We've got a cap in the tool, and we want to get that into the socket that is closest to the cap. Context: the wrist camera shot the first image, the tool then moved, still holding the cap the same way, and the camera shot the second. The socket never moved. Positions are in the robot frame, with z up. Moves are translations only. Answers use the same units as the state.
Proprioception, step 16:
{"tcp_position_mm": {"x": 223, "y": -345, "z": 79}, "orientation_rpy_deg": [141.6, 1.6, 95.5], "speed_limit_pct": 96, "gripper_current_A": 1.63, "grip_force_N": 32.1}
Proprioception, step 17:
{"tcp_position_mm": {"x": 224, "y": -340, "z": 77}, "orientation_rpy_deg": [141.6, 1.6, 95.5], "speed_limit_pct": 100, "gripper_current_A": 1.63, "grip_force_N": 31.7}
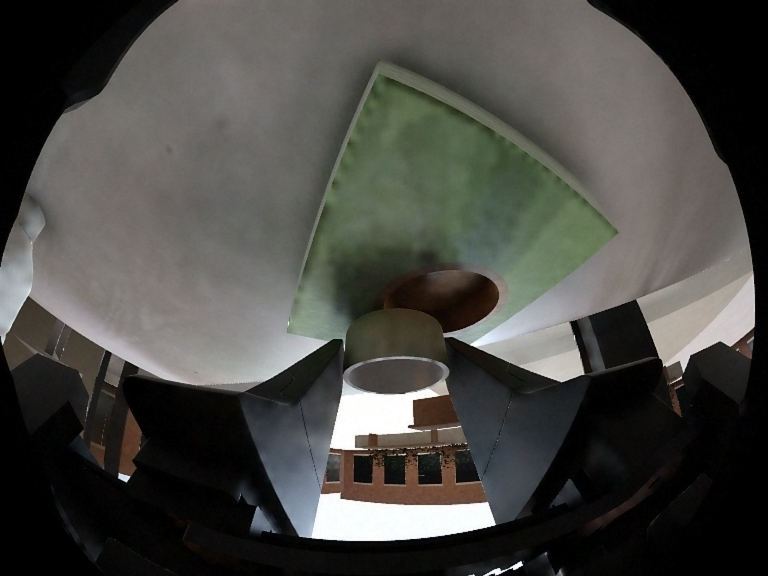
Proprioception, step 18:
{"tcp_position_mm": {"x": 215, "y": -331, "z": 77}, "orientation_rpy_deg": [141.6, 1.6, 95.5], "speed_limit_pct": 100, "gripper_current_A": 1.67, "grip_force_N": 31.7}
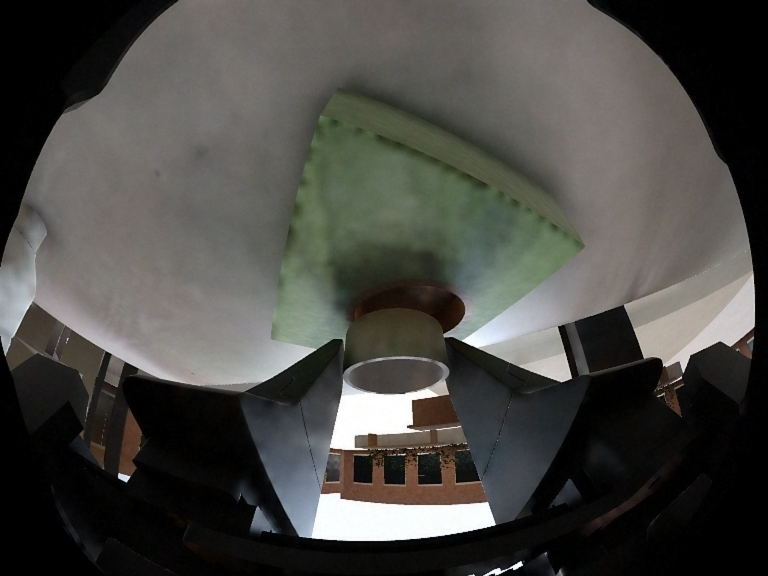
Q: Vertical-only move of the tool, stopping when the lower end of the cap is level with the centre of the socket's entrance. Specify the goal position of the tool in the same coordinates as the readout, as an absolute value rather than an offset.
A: {"x": 215, "y": -331, "z": 76}
